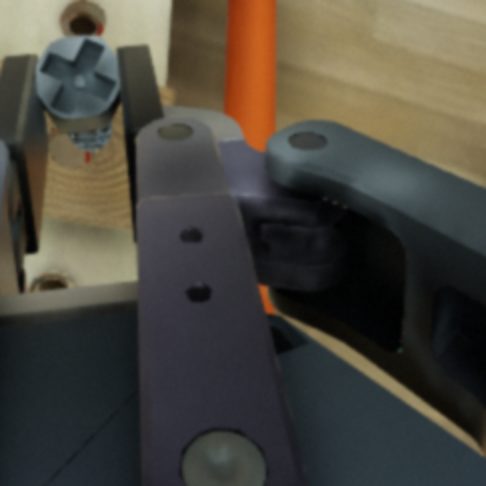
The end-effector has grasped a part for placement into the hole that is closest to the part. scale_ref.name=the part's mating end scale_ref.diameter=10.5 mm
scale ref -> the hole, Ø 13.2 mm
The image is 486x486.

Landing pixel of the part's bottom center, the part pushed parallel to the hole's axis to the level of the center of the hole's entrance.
(89, 144)
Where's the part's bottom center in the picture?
(91, 136)
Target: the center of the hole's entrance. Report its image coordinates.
(73, 142)
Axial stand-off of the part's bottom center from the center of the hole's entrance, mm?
Hard to tell when looking along the axis: roughly 3 to 24 mm. A side view would help.
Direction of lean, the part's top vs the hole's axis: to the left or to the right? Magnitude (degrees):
left, 6°
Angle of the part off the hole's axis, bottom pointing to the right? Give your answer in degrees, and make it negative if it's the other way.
6
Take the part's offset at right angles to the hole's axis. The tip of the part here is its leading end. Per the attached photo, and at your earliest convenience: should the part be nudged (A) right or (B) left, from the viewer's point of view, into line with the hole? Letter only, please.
B
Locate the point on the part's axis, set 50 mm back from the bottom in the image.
(78, 79)
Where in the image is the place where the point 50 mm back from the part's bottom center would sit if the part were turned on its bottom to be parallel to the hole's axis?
(104, 81)
